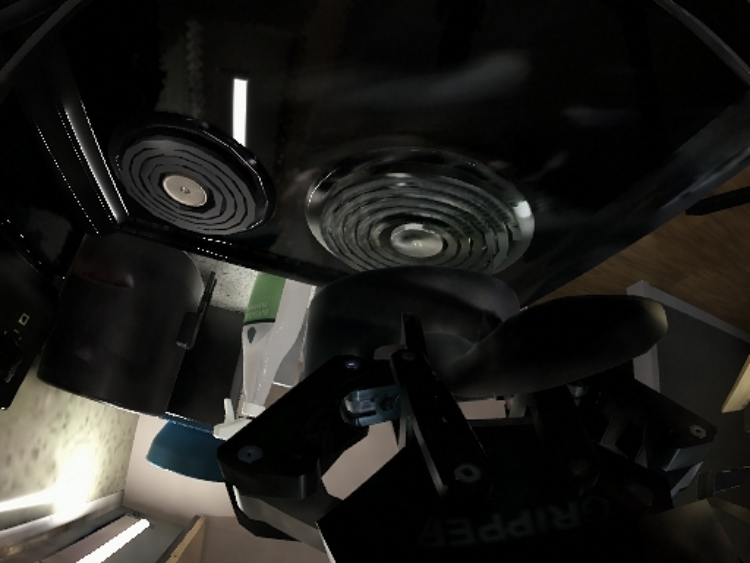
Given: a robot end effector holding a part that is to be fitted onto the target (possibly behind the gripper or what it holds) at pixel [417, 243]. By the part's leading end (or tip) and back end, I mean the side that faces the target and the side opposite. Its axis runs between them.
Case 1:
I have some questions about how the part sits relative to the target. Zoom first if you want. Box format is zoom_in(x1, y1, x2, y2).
zoom_in(240, 80, 570, 410)
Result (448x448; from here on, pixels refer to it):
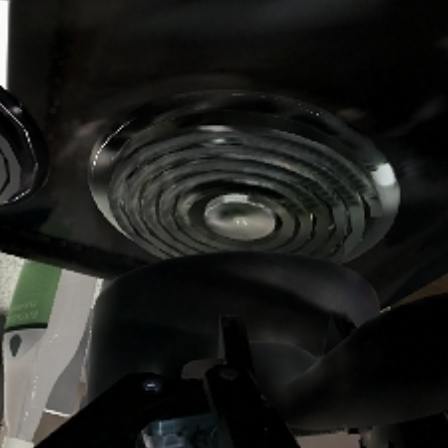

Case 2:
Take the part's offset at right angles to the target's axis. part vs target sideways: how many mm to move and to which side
3.0 mm, left

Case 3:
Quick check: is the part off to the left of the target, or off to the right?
It's off to the right.

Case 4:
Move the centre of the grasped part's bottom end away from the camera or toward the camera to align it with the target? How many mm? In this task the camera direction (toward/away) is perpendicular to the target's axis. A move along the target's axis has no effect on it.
Unclear from this view: probably between 23.0 mm toward and 12.0 mm toward. A closer look or another angle would help.

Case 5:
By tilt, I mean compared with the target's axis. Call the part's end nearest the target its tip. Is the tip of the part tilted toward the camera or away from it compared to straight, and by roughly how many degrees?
Toward the camera, 4.3°

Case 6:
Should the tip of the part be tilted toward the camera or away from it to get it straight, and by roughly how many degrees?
Away from the camera, 4.3°

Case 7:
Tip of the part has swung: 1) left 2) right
1

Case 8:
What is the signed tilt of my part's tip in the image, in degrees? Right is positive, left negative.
-8.0°
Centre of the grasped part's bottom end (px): (236, 300)
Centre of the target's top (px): (240, 220)
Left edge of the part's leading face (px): (108, 301)
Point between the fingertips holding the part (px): (283, 343)
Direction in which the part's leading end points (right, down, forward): [0.01, -0.93, 0.37]
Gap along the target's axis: 52.2 mm
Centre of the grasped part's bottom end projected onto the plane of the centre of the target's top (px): (243, 232)
